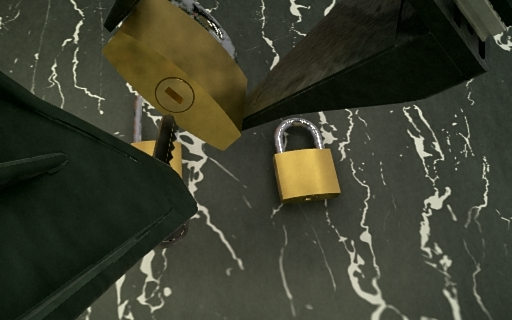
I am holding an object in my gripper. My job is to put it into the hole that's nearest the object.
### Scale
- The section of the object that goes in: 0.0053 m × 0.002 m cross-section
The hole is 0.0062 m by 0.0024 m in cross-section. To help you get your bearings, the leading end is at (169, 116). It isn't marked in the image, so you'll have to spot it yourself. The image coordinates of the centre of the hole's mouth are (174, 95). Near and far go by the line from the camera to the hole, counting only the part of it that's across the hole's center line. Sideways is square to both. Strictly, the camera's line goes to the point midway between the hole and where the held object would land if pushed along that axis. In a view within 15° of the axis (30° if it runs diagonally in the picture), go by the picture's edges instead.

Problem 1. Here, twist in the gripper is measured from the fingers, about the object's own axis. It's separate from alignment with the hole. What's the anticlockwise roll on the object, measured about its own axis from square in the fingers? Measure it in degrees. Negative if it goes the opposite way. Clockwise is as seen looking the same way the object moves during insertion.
12

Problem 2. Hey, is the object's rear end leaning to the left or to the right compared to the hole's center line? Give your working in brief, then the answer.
Leading end at (169, 116)
10 mm back along its center line: (164, 141)
If it were straight, that would be at (162, 135)
The difference has a component of 3.6 px to the right
At about 3.87 px/mm, that's 3.6 / 3.87 = 0.9 mm
Its rear end leans asin(0.9 / 10) = 5° that way, so its leading end points to the left
So: right

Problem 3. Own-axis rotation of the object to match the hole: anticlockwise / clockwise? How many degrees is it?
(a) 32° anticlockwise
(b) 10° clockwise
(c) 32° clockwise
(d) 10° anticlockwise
b

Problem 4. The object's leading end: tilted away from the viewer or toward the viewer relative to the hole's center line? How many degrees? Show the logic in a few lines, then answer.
If it were straight, the object would be seen about 32° from end-on
It's seen about 43° from end-on
Its rear end leans 43 - 32 = 11° away from the viewer, so its leading end points toward the viewer
So: toward, 11°

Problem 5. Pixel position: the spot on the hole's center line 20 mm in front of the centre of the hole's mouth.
(161, 131)

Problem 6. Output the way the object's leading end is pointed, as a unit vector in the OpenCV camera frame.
[0.02, -0.74, 0.68]

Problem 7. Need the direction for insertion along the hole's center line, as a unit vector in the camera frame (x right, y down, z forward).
[0.03, -0.58, 0.82]

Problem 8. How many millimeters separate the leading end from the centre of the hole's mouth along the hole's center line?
11.3 mm

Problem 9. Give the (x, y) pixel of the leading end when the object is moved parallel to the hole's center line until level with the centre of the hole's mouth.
(176, 96)
